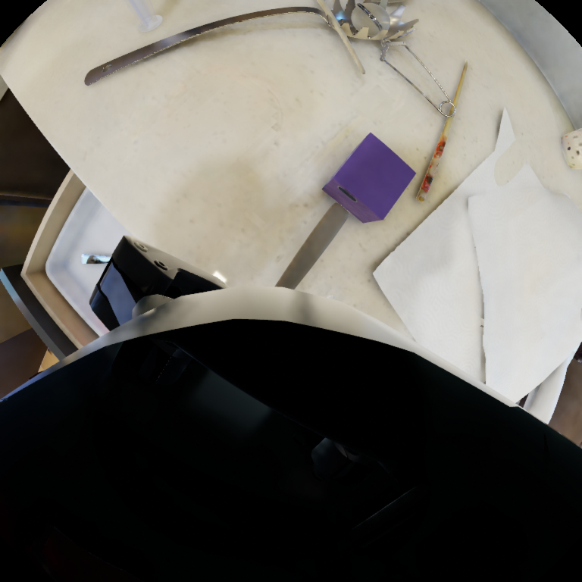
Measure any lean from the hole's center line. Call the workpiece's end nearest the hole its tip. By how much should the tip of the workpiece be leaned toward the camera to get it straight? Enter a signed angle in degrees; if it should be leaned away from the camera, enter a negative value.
11°
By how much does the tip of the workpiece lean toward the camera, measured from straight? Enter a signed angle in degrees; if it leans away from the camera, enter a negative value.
-11°
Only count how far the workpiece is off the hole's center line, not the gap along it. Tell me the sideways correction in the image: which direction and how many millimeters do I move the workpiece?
Left, 3.2 mm
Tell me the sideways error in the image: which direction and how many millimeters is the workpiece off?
Right, 3.2 mm
